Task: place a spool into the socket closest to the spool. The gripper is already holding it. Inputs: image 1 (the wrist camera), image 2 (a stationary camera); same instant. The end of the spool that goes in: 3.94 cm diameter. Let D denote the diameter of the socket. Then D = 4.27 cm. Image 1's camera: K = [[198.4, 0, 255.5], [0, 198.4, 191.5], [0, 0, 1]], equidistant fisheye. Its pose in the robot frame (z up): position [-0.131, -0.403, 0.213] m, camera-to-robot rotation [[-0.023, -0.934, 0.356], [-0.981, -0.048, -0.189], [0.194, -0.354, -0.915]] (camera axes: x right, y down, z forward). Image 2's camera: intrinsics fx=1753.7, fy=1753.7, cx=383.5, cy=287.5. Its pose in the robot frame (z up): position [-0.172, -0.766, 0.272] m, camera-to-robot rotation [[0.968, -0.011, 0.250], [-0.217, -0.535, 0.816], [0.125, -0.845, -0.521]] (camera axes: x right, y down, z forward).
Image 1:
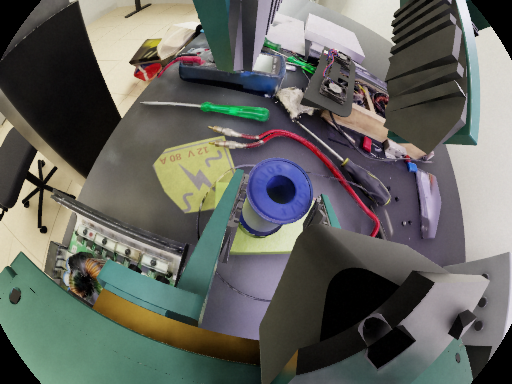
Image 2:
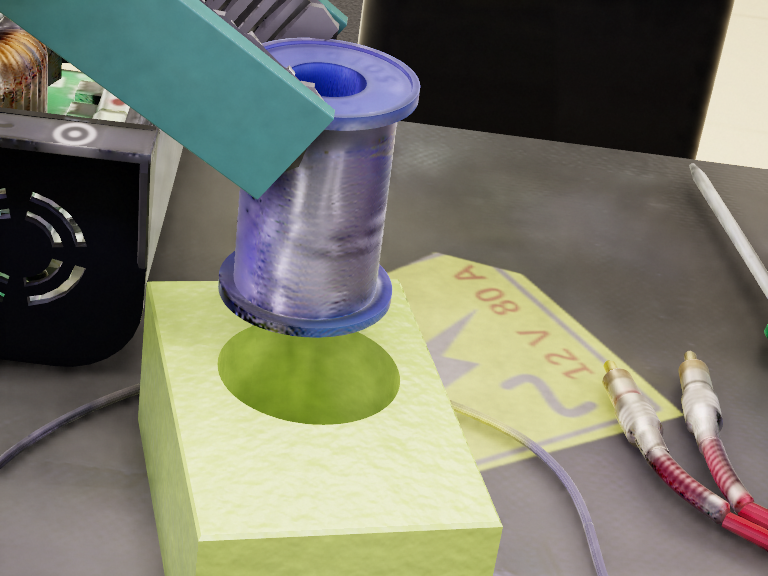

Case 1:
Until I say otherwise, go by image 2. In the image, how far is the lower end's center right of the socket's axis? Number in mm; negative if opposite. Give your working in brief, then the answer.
Lower end at (305, 290), socket at (309, 369)
Gap along the axis ≈ 20.8 mm
Pushed straight in, it lands at (296, 365)
Its miss has a component of 13.7 px left
Scale that way ≈ 4.31 px/mm
Offset = 13.7 / 4.31 = 3.2 mm
=> -3.2

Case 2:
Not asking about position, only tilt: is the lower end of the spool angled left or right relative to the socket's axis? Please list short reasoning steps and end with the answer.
Lower end at (305, 290)
50 mm back along its center line: (322, 88)
If it were straight, that would be at (329, 90)
The difference has a component of 6.9 px left
At about 4.73 px/mm, that's 6.9 / 4.73 = 1.5 mm
Its rear end leans asin(1.5 / 50) = 2° that way, so its lower end points right
=> Right

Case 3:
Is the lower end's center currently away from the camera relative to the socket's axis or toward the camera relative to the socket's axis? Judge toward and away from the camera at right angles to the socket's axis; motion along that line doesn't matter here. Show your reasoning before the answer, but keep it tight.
Image 2: lower end at (305, 290), socket at (309, 369)
Image 1: lower end at (261, 212), socket at (258, 215)
Let g be the gap along the axis, d the offset away from image 2's camera, and s the offset to the right in image 2
s ≈ -3.2 mm
In image 2 it looks 17.8 mm out along the axis: 0.83 g + 0.56 d = 17.8
In image 1 it looks 0.4 mm across the axis (right is positive): -0.9 d - 0.44 s = 0.4
Solving: g = 20.7 mm, d = 1.1 mm
=> Away

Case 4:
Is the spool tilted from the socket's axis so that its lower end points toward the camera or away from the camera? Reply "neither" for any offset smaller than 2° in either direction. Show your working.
Lower end at (305, 290)
50 mm back along its center line: (322, 88)
If it were straight, that would be at (329, 90)
The difference has a component of 0.9 px away from the camera
At about 2.03 px/mm, that's 0.9 / 2.03 = 0.4 mm
Its rear end leans asin(0.4 / 50) = 0° that way
=> neither
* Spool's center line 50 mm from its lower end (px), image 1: (280, 191)
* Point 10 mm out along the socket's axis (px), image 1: (261, 212)
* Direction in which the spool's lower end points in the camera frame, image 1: [-0.18, 0.33, 0.93]
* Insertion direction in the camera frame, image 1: [-0.19, 0.35, 0.91]
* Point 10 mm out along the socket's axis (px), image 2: (314, 334)
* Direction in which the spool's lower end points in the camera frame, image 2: [-0.10, 0.85, 0.51]
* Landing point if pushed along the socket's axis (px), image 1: (256, 218)

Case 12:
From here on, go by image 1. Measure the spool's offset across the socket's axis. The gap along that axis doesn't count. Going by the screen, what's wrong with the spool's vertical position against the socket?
It's low

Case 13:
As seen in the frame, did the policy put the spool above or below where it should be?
Below

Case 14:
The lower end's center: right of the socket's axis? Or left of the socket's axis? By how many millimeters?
Left, 1.7 mm

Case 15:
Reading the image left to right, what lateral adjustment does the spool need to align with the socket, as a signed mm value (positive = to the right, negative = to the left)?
+1.7 mm
